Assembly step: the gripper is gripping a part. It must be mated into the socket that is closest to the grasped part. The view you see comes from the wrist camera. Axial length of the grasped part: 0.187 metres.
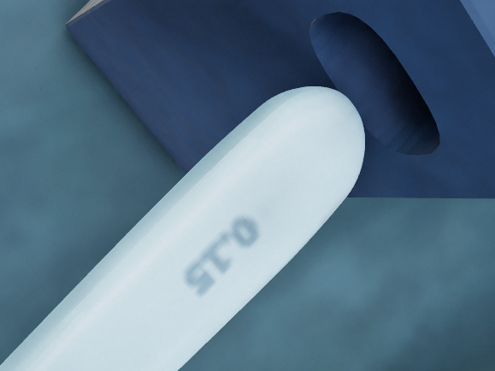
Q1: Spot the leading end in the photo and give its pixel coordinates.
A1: (352, 105)
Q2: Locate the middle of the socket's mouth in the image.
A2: (373, 87)
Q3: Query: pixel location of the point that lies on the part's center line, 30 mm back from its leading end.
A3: (159, 286)
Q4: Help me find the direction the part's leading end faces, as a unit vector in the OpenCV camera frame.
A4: [0.73, -0.69, 0.02]
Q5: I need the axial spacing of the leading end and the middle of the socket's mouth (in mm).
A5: 1.4 mm
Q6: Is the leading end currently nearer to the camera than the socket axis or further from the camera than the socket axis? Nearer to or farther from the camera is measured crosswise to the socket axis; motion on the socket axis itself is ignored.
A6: further
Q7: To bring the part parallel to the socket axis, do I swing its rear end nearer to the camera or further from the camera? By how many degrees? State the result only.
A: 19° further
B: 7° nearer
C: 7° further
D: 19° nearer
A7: B
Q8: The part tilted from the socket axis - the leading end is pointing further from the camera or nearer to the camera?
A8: nearer
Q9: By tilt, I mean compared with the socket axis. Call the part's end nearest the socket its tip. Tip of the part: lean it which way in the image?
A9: Left
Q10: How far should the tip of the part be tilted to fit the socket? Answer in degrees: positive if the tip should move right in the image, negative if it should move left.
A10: -3°
